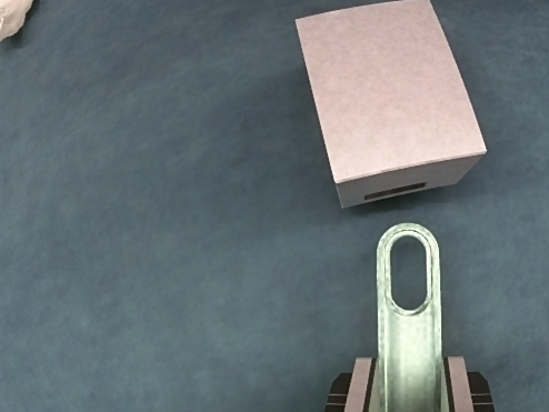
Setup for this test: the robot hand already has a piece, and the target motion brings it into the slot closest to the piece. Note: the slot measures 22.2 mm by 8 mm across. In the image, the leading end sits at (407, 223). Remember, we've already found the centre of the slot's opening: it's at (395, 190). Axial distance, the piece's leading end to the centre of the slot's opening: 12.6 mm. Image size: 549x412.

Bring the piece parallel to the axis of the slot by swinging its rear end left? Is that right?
no
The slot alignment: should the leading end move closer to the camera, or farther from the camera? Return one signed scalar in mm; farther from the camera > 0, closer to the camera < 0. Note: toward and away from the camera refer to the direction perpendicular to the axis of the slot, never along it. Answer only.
3.4
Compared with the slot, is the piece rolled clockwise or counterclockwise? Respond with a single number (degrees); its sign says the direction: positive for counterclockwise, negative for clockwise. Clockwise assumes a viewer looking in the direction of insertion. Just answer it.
8
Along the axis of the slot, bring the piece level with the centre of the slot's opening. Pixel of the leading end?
(397, 188)
